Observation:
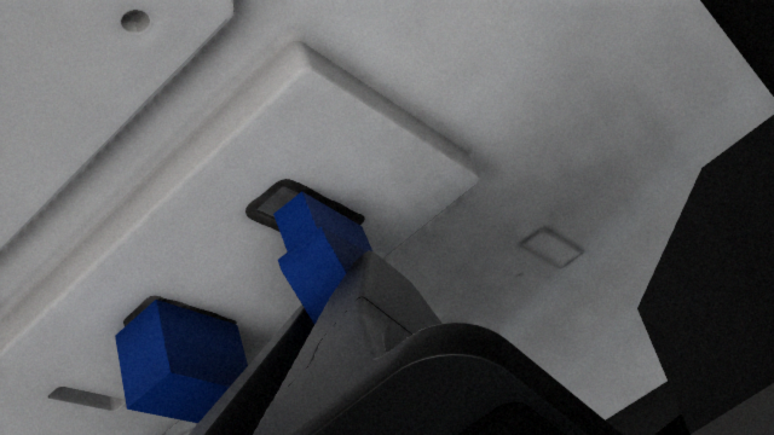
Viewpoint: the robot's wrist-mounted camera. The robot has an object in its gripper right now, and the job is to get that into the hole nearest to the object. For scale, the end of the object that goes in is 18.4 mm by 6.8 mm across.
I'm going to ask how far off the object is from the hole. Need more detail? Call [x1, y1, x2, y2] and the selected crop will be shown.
[150, 100, 370, 320]
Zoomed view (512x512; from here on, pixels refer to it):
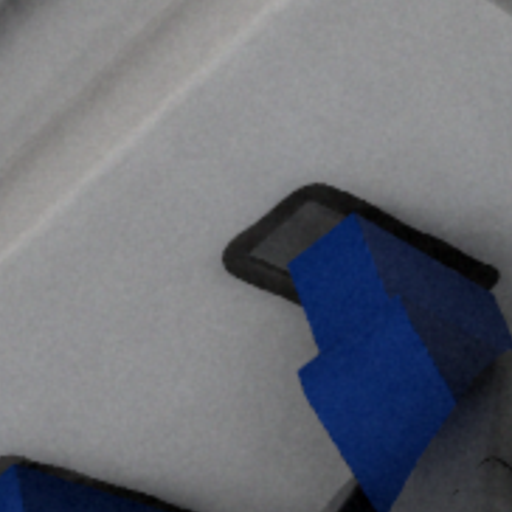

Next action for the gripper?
Twist the object 5 deg anticlockwise, as seen from its tail end. Move the object 2 mm to the left and 1 mm further from the camera. Then push it straight in.

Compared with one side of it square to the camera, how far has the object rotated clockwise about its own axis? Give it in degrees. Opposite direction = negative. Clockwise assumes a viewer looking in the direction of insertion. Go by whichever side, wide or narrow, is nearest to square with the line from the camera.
-25

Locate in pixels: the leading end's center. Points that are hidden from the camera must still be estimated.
[394, 280]

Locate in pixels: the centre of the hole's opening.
[364, 269]

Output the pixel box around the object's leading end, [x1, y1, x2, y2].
[286, 211, 494, 341]

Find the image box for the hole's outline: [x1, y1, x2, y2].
[242, 198, 478, 334]

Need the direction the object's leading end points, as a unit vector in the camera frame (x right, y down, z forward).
[-0.35, -0.75, 0.57]

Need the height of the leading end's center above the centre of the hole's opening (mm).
2

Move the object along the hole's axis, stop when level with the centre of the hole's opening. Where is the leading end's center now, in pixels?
[386, 257]

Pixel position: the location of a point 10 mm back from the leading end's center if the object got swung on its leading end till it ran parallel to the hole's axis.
[429, 379]

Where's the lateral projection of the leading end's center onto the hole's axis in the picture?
[372, 292]

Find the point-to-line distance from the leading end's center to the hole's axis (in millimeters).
2
